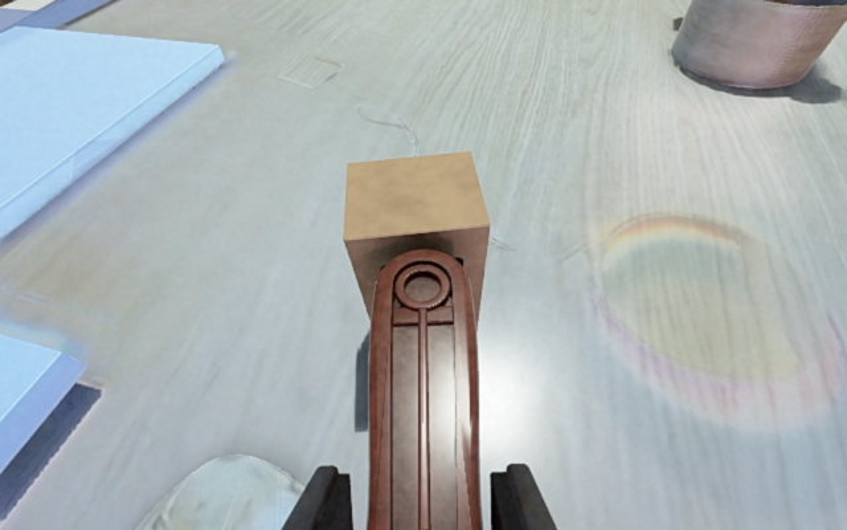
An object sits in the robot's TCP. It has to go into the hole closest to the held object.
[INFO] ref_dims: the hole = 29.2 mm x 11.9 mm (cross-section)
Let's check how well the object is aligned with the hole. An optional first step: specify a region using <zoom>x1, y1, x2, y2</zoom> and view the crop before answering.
<zoom>260, 110, 680, 530</zoom>
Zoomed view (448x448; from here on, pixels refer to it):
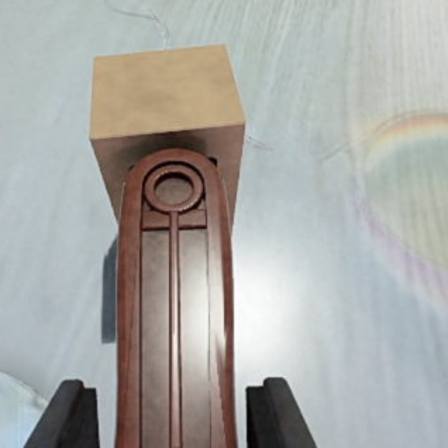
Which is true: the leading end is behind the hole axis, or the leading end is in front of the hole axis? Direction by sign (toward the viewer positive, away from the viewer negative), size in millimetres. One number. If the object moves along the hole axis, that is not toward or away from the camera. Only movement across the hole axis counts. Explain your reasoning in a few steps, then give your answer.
Leading end at [174, 157], hole at [173, 172]
Gap along the axis ≈ 4.6 mm
Pushed straight in, it lands at [172, 145]
Its miss has a component of 26.5 px toward the viewer
Scale that way ≈ 1.96 px/mm
Offset = 26.5 / 1.96 = 13.5 mm
=> 13.5
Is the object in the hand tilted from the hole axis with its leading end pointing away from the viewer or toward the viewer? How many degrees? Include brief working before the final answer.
Leading end at [174, 157]
50 mm back along its center line: [175, 331]
If it were straight, that would be at [193, 331]
The difference has a component of 1.2 px toward the viewer
At about 1.31 px/mm, that's 1.2 / 1.31 = 0.9 mm
Its tail end leans asin(0.9 / 50) = 1° that way, so its leading end points away from the viewer
=> away, 1°
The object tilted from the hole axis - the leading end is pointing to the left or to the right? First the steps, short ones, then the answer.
Leading end at [174, 157]
50 mm back along its center line: [175, 331]
If it were straight, that would be at [193, 331]
The difference has a component of 18.5 px to the left
At about 4.5 px/mm, that's 18.5 / 4.5 = 4.1 mm
Its tail end leans asin(4.1 / 50) = 5° that way, so its leading end points to the right
=> right
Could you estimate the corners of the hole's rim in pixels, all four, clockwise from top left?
[126, 165], [217, 156], [216, 178], [132, 186]
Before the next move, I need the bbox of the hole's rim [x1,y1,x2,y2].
[126, 156, 217, 186]
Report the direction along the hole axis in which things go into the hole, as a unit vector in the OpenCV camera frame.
[-0.09, -0.79, 0.61]
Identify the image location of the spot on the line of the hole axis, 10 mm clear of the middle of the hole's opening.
[176, 197]
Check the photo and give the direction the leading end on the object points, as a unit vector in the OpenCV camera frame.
[-0.01, -0.78, 0.62]
